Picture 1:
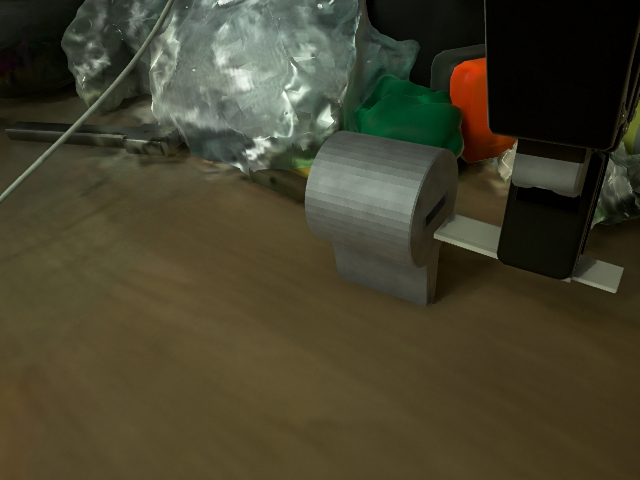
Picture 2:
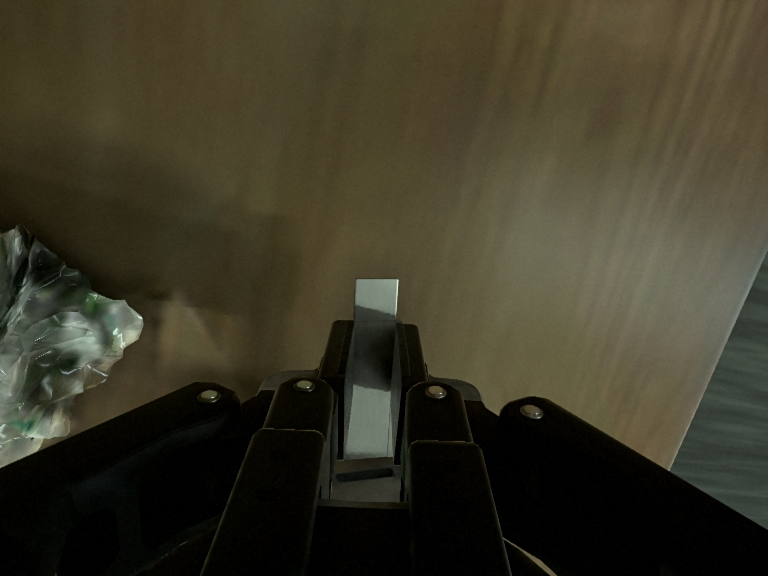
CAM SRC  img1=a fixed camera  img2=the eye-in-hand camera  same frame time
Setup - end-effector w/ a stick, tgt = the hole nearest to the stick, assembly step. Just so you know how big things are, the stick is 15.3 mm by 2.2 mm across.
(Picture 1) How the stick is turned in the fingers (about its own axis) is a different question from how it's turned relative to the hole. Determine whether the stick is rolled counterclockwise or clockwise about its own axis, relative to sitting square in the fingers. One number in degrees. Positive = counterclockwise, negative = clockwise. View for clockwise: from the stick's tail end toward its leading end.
13
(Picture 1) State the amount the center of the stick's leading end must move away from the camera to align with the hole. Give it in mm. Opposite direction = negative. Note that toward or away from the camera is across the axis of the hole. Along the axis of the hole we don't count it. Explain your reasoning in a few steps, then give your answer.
Picture 1: leading end at (442, 224), hole at (435, 210)
Picture 2: leading end at (367, 456), hole at (365, 475)
Let g be the gap along the axis, d the offset away from picture 1's camera, and s the offset downward in picture 1
s ≈ 4.3 mm
In picture 1 it looks 3.4 mm out along the axis: 0.95 g + 0.31 d = 3.4
In picture 2 it looks 0.4 mm across the axis (right is positive): -0.93 d + 0.37 s = 0.4
Solving: g = 3.2 mm, d = 1.3 mm
Final answer: -1.3
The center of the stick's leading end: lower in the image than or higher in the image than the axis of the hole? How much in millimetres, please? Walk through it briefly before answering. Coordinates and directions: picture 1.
Leading end at (442, 224), hole at (435, 210)
Gap along the axis ≈ 3.2 mm
Pushed straight in, it lands at (433, 222)
Its miss has a component of 12.6 px down in the image
Scale that way ≈ 2.91 px/mm
Offset = 12.6 / 2.91 = 4.3 mm
Final answer: 4.3 mm lower
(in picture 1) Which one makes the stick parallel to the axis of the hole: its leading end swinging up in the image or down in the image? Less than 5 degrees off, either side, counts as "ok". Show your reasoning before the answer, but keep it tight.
Leading end at (442, 224)
50 mm back along its center line: (599, 274)
If it were straight, that would be at (602, 265)
The difference has a component of 8.8 px down in the image
At about 3.37 px/mm, that's 8.8 / 3.37 = 2.6 mm
Its tail end leans asin(2.6 / 50) = 3° that way, so its leading end points up in the image
Final answer: ok
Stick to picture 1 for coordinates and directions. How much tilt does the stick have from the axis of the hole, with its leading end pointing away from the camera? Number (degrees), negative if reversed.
-1
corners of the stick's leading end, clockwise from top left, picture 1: (451, 211), (451, 216), (432, 238), (433, 233)
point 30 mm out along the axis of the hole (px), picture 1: (525, 231)
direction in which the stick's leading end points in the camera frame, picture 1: [-0.83, -0.31, 0.47]
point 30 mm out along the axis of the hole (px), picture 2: (369, 384)
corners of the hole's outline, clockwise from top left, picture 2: (335, 474), (391, 467), (395, 476), (337, 483)
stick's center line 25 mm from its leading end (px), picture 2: (371, 380)
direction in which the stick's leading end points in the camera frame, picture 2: [-0.06, 0.96, 0.27]
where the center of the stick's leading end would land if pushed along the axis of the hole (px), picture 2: (367, 465)
